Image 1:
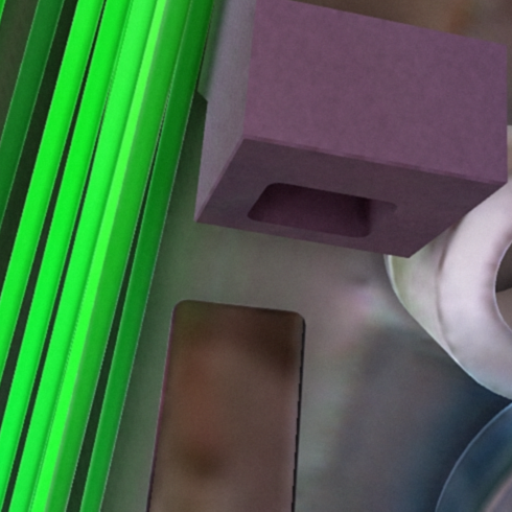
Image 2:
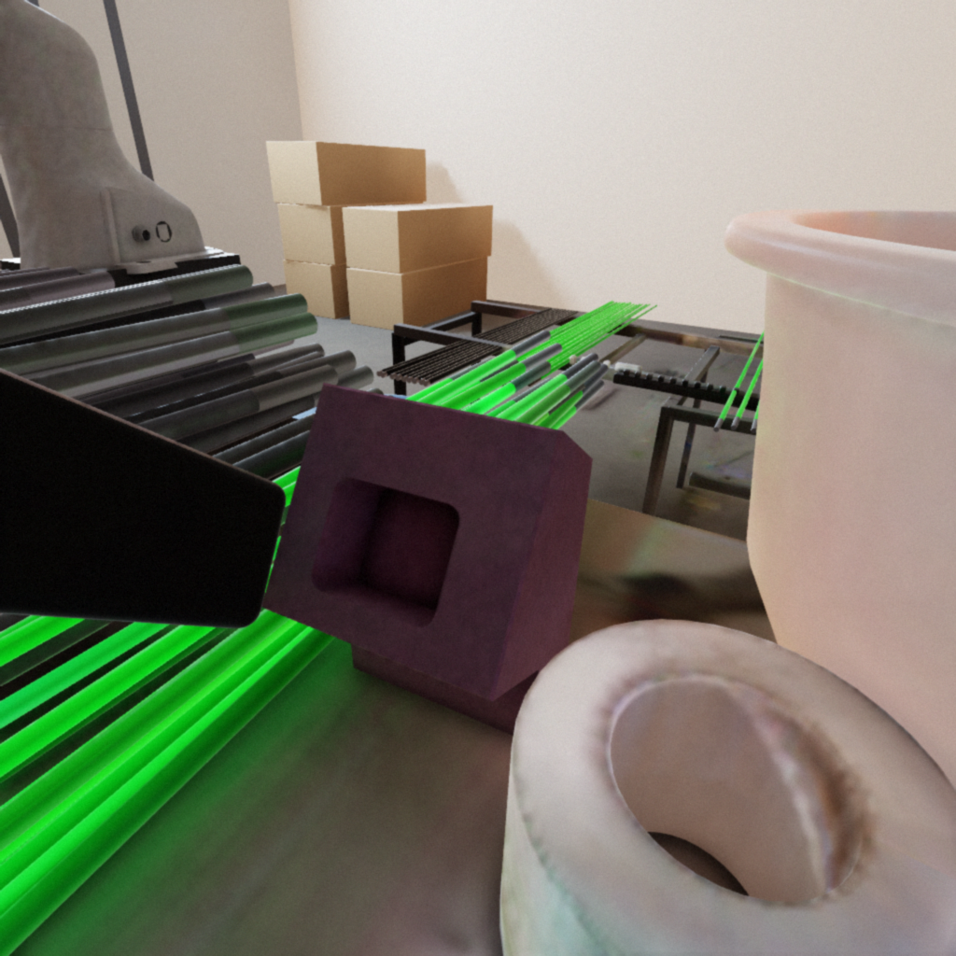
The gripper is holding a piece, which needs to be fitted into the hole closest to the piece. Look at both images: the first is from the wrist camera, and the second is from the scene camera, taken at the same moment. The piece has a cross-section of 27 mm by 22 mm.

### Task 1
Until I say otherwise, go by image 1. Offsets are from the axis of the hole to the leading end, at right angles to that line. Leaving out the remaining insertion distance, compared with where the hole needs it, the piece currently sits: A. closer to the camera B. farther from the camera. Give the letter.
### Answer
B
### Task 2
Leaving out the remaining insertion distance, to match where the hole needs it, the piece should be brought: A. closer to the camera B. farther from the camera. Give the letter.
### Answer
A
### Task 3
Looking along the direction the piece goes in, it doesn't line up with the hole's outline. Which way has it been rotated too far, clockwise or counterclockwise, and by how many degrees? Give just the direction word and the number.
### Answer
counterclockwise 10
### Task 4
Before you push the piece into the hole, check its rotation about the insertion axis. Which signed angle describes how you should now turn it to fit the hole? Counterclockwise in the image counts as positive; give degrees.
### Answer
-10°
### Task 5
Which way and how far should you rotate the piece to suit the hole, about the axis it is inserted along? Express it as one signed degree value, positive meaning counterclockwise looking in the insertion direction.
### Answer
-10°
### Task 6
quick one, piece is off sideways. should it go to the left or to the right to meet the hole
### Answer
to the right
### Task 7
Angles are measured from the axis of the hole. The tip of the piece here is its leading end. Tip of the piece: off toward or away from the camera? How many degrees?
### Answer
Away, 9°
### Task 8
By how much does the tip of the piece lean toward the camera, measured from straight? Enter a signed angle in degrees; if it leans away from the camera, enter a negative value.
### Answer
-9°
